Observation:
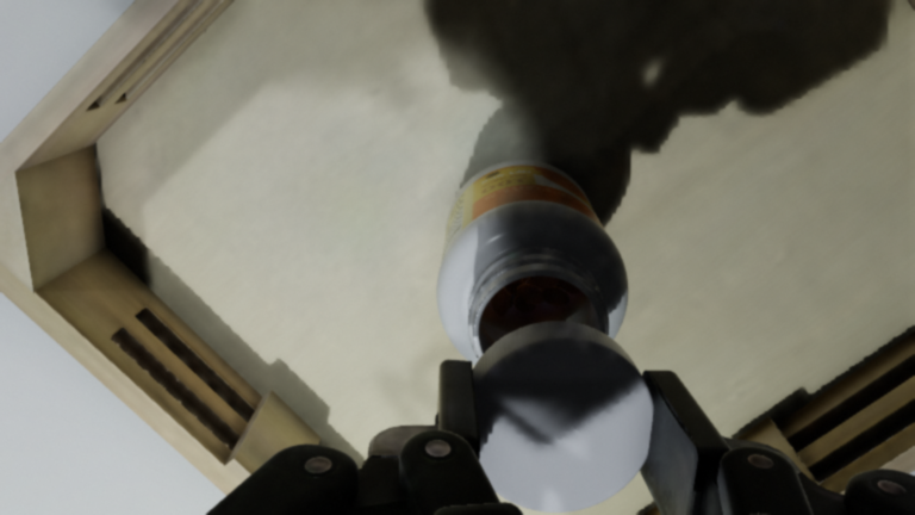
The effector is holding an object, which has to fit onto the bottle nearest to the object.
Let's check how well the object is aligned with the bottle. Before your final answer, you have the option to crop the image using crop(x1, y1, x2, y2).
crop(370, 155, 730, 515)
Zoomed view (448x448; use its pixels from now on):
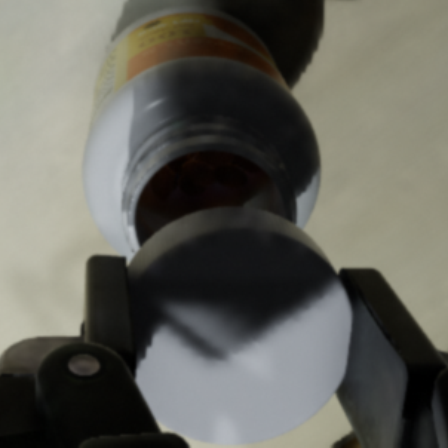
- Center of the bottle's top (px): (209, 221)
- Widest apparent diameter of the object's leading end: 226 px
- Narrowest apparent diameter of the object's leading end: 205 px
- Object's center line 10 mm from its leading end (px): (236, 338)
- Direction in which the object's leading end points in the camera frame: [-0.02, -0.25, 0.97]
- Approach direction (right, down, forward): [0.03, -0.31, 0.95]
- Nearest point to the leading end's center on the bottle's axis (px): (223, 291)
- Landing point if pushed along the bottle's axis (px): (213, 239)

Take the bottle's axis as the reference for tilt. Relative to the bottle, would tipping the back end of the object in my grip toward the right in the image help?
No

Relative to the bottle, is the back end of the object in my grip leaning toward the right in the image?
Yes

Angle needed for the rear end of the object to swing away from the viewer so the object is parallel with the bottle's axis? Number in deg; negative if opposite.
3

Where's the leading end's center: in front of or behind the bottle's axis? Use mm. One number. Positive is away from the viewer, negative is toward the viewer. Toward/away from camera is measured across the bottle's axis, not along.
4.2

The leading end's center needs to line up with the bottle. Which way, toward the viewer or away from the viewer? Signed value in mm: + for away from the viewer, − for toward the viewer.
-4.2
